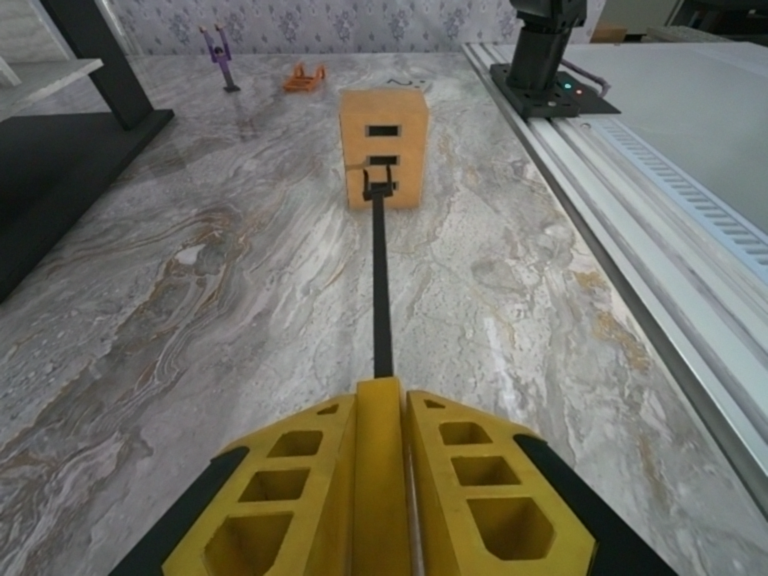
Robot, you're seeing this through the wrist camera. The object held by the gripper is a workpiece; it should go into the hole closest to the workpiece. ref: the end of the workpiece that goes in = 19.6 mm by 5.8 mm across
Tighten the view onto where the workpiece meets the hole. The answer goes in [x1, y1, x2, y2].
[320, 140, 420, 240]
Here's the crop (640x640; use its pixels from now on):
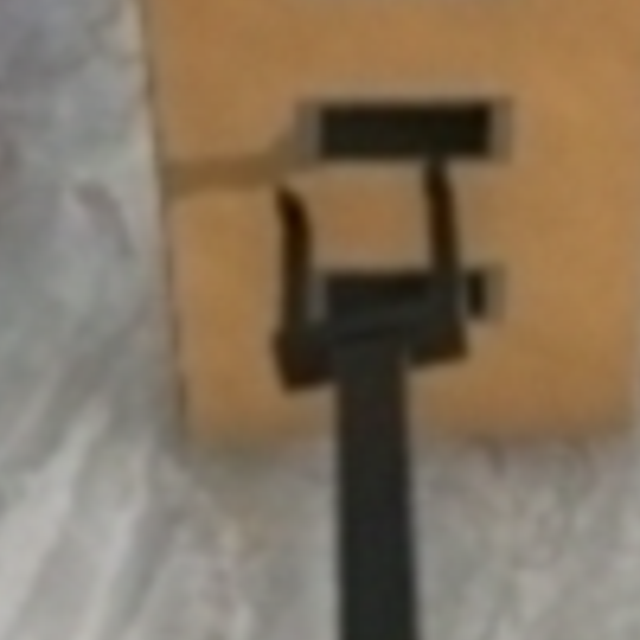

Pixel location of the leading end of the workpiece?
[366, 192]

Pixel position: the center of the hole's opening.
[404, 132]

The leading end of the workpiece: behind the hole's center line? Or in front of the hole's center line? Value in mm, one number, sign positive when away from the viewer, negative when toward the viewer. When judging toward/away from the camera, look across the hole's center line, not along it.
1

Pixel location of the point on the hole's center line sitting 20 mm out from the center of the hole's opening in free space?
[410, 221]

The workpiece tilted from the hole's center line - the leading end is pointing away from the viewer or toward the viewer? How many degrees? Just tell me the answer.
1.7° away

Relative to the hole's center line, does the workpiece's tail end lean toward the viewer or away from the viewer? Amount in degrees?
1.7° toward

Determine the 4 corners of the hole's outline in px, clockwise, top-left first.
[315, 105], [493, 102], [491, 158], [317, 160]

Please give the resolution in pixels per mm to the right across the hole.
8.6

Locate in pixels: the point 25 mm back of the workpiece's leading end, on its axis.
[369, 307]

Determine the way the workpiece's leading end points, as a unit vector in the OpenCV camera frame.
[-0.03, -0.75, 0.67]

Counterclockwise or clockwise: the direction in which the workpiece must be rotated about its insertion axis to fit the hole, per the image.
clockwise

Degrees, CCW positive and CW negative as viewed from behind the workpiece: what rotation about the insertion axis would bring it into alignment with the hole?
-11.5°

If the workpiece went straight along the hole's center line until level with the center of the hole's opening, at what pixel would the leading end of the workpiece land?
[364, 144]

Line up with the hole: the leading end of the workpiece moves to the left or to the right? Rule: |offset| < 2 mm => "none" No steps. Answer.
Right

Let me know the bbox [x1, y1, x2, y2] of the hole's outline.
[315, 102, 493, 160]

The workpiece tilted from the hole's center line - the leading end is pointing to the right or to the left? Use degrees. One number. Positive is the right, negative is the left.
0.0

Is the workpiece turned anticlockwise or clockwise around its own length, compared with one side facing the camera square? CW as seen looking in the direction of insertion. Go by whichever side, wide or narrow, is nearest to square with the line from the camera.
Anticlockwise

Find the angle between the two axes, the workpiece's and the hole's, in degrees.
1.7
